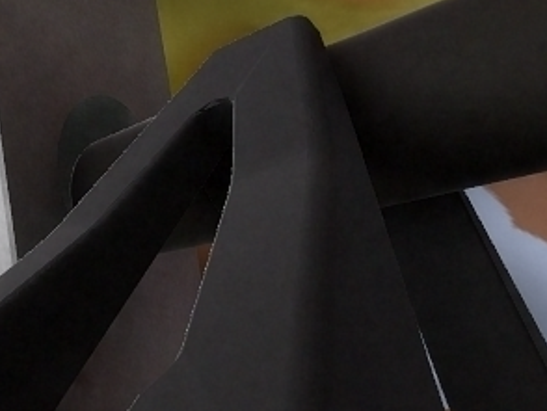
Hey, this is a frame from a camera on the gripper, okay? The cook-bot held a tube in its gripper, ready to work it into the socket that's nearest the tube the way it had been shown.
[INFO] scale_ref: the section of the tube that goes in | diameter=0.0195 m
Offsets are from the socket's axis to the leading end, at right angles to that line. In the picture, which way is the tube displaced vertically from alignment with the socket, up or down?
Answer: Down
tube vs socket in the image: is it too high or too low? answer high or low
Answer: low
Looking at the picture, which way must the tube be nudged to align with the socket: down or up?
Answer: Up
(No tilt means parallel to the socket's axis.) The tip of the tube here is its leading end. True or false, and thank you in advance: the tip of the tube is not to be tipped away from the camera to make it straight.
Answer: True
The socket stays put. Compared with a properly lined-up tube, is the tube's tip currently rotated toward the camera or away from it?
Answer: The tip is rotated 7° away from the camera.
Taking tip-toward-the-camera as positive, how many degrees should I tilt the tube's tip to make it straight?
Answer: 7 degrees
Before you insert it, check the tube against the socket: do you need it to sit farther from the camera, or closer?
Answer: Farther
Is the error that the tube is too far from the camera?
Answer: No
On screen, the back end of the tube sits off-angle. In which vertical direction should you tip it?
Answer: Down
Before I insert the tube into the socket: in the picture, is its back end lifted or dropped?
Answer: Lifted
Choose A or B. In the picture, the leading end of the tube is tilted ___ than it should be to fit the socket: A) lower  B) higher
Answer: A
